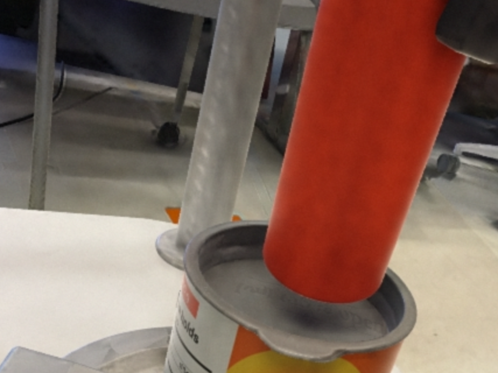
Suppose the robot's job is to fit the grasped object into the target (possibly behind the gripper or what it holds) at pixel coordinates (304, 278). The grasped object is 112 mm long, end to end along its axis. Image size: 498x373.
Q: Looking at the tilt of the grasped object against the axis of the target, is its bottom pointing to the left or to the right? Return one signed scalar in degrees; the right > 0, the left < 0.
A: 1.7
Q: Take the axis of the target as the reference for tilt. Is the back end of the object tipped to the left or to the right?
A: left
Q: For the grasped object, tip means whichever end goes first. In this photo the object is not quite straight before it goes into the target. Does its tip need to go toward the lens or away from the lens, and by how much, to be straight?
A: Toward the lens, 7.2°
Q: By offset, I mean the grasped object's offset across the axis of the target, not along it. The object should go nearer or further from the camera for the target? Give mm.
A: Nearer, 4.0 mm.
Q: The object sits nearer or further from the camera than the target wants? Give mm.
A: Further, 4.0 mm.
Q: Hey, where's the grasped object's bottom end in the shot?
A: x=322, y=266
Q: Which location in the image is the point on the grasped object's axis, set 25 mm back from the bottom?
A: x=345, y=190
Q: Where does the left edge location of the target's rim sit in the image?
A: x=202, y=244
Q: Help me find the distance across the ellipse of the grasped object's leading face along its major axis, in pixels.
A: 122
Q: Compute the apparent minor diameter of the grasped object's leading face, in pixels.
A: 68
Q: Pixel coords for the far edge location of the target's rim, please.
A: x=319, y=236
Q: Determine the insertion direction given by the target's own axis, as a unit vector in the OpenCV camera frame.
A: [-0.31, 0.84, 0.45]
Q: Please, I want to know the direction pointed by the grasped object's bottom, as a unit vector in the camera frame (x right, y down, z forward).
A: [-0.27, 0.78, 0.56]
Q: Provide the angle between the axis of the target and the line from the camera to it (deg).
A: 61.6
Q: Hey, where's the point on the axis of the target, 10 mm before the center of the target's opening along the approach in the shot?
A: x=314, y=247
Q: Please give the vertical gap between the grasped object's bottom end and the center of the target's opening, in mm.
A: 3.0
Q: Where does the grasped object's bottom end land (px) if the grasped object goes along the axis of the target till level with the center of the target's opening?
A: x=319, y=275
